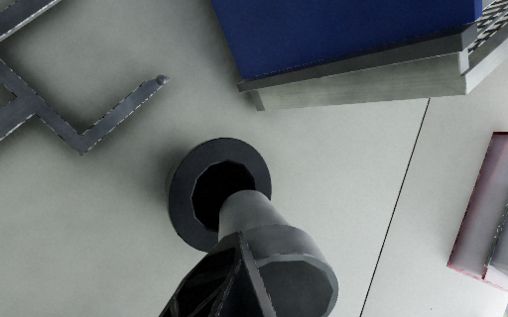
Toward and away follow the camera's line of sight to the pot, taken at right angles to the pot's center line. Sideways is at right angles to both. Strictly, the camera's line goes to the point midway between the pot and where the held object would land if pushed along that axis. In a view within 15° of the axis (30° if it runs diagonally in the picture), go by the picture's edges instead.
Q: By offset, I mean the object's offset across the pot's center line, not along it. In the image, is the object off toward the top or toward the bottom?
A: Bottom
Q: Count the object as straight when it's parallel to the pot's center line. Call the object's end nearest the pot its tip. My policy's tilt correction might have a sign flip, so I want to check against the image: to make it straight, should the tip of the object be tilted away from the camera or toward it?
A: The tip should be tilted toward the camera.
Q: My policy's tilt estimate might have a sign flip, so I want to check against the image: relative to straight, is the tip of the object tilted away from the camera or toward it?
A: The tip is tilted away from the camera.
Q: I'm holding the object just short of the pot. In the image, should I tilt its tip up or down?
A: Down
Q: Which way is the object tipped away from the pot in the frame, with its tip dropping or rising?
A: rising
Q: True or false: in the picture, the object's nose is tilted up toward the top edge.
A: True
